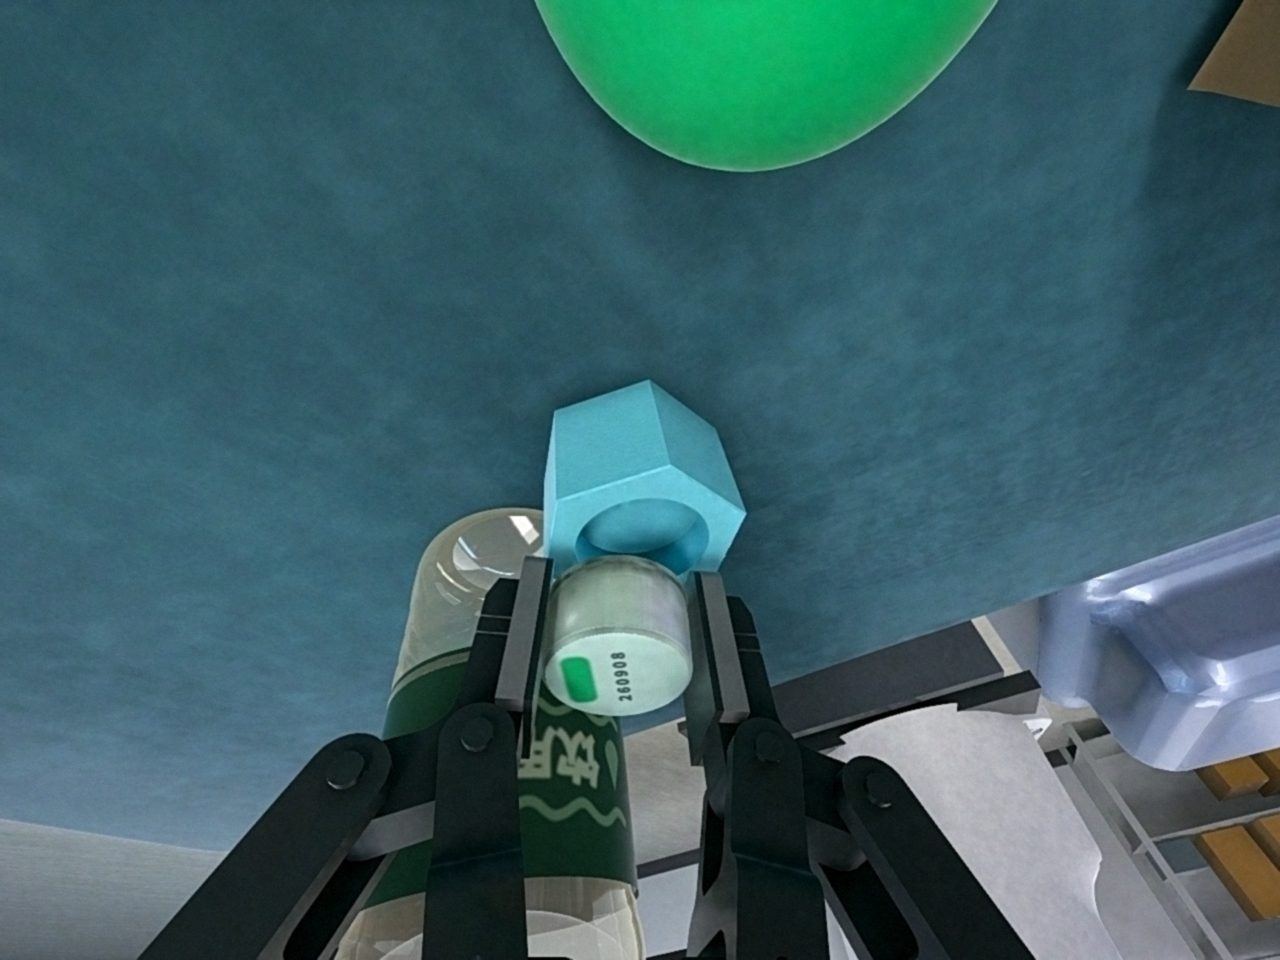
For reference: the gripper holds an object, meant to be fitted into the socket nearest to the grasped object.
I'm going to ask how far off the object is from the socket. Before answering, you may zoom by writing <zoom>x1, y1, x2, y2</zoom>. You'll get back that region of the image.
<zoom>490, 420, 810, 740</zoom>
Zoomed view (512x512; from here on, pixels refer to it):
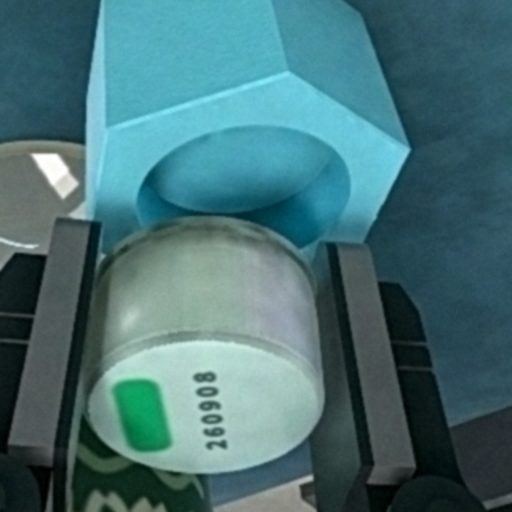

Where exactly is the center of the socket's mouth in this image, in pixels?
(244, 201)

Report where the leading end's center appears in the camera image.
(204, 293)

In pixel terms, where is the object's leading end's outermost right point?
(316, 285)

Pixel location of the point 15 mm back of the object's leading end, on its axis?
(204, 379)

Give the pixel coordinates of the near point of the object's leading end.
(193, 214)

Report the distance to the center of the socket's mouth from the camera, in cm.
14.3 cm

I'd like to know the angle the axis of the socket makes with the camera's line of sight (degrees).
50.8

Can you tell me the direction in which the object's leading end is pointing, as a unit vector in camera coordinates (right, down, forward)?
[-0.02, -0.60, 0.80]

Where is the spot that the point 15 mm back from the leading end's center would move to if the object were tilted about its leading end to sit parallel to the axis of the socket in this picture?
(215, 385)

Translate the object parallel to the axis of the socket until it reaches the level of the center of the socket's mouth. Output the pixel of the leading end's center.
(195, 211)

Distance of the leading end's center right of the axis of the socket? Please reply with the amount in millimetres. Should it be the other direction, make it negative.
-8.2

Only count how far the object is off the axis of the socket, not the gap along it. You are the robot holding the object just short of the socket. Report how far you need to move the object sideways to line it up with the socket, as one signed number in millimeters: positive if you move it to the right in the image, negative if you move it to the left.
+8.2 mm

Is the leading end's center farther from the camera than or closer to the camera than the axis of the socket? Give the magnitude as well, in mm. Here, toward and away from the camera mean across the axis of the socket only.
0.8 mm farther

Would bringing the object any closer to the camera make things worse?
No

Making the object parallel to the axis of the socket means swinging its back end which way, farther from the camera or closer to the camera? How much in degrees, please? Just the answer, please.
6.8 deg farther

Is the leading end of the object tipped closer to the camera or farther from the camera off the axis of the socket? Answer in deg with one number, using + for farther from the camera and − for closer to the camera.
6.8

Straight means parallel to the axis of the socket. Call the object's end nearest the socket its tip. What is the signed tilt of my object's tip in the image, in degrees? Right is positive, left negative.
5.2°

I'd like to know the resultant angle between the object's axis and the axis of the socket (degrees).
8.6
